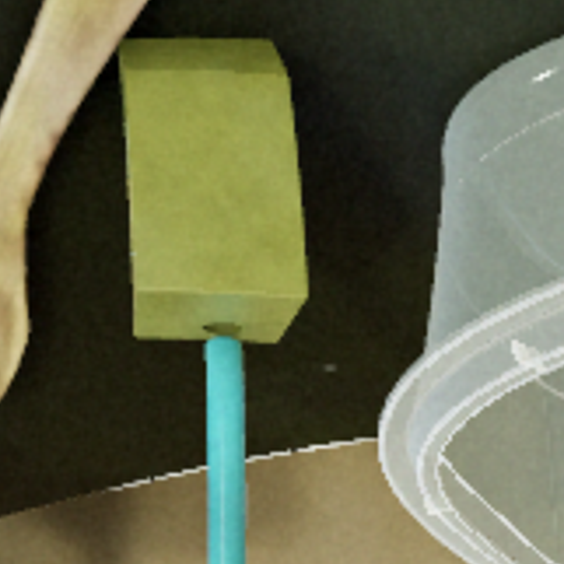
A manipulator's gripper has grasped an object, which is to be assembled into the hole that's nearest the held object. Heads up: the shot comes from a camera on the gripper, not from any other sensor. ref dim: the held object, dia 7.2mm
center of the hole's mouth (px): (222, 328)
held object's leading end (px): (223, 341)
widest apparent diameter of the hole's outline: 40 px
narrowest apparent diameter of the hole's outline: 11 px
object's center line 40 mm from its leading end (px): (227, 525)
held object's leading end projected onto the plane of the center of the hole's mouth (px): (223, 331)

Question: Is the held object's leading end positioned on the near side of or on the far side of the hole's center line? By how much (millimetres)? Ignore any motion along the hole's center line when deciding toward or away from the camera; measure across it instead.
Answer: Can't tell exactly from this view: somewhere between 6 mm to the near side and 5 mm to the far side. I'd look again from closer, or from another side.

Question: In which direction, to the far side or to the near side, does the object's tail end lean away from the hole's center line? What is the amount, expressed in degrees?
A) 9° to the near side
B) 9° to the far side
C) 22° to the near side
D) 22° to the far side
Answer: A

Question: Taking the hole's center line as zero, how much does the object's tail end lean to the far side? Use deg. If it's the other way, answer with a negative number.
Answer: -9
